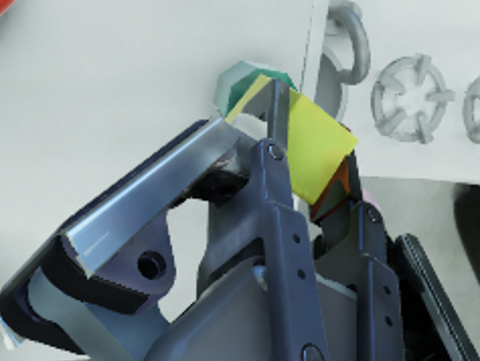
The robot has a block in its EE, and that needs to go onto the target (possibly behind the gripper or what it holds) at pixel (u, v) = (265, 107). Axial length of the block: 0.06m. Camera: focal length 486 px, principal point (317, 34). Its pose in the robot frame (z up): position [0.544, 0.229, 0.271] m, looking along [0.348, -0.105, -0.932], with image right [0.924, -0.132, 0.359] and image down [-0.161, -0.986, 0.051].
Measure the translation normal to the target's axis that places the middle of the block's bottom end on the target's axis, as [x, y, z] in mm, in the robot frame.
[3.0, 2.2, 0.0]
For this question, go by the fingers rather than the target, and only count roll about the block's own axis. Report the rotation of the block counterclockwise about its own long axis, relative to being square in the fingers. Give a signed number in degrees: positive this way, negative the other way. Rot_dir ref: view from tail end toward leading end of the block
-5
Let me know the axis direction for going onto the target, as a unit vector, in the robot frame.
[0.00, 0.00, -1.00]
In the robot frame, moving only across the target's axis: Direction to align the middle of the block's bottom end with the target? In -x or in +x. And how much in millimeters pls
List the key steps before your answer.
Move right ≈ 2.7 mm, along [0.99, -0.14, 0.00]
Move down in the image ≈ -2.6 mm, along [-0.14, -0.99, 0.00]
x: 2.7 × 0.99 + -2.6 × -0.14 = 3.0 mm
Final answer: 3.0 mm +x
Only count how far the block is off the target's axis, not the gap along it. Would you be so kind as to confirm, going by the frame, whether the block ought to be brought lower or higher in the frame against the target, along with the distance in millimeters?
Higher, 2.6 mm
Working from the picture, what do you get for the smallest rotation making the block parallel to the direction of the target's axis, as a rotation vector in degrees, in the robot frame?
[0, 0, 0]
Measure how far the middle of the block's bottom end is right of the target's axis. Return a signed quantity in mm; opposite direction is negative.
-2.7
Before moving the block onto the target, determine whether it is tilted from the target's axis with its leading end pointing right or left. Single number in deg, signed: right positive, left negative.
0
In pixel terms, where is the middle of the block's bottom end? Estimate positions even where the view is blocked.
(264, 116)
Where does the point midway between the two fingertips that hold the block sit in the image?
(300, 117)
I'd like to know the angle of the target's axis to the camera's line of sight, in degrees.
19
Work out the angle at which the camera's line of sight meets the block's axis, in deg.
19
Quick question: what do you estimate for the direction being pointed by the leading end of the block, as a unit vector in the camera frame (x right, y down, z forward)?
[-0.36, -0.05, 0.93]
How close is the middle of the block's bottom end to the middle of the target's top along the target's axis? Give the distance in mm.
Can't tell exactly at this size: roughly 0 to 15 mm. A closer look would settle it.
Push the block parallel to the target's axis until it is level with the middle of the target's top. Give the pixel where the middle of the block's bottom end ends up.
(259, 112)
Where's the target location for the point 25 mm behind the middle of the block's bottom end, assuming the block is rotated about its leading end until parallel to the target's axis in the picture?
(279, 129)
